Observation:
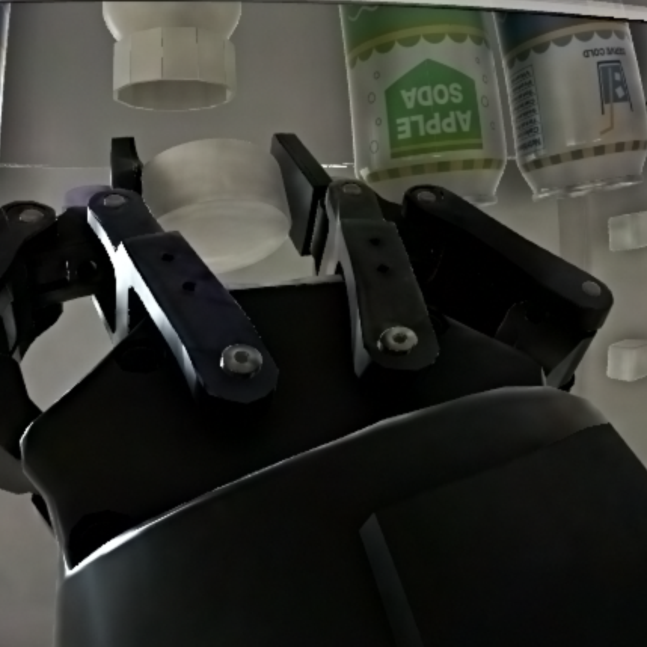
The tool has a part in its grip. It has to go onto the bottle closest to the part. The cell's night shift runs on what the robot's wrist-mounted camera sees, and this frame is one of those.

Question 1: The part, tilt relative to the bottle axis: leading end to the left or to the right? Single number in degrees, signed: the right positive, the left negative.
-6
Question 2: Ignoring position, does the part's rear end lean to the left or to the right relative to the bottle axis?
right
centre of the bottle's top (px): [173, 96]
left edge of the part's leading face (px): [130, 192]
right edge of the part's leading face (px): [279, 178]
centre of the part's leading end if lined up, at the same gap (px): [173, 186]
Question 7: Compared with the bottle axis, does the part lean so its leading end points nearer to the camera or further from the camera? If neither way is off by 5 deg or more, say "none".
further
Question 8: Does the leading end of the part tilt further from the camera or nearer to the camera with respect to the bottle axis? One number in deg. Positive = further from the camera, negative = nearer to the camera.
+29
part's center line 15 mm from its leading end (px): [212, 229]
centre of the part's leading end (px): [206, 186]
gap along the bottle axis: 27 mm
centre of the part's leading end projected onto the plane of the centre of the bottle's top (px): [205, 95]
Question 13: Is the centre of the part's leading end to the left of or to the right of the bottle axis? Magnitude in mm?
right, 10 mm
